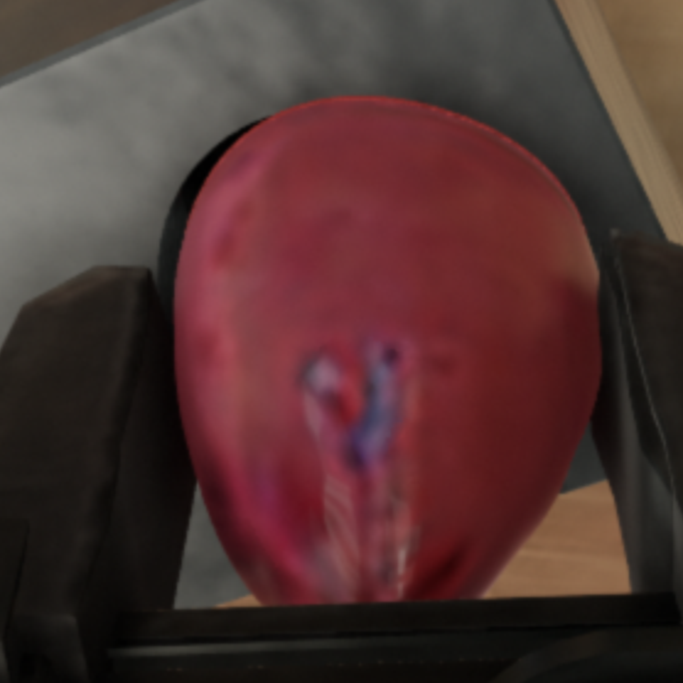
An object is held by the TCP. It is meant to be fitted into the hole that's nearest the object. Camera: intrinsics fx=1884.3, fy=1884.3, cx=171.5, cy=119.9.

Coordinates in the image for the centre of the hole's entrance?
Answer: (352, 289)

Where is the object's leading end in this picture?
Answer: (372, 287)

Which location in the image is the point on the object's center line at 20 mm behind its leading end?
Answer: (374, 404)

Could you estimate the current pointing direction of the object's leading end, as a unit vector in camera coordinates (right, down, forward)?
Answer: [0.09, -0.46, 0.89]

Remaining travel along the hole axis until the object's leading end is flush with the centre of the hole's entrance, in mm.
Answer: 2.7 mm

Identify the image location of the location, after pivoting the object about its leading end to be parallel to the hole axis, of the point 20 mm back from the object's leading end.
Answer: (376, 418)

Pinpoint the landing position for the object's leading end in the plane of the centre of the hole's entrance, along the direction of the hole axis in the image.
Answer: (372, 271)

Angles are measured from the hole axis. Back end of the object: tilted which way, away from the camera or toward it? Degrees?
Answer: Toward the camera, 4°

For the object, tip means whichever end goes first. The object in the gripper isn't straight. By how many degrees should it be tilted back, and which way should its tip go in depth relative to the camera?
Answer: 4°, tip toward the camera

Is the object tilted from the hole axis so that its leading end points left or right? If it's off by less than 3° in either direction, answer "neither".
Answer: neither

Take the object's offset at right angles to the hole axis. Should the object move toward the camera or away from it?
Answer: away
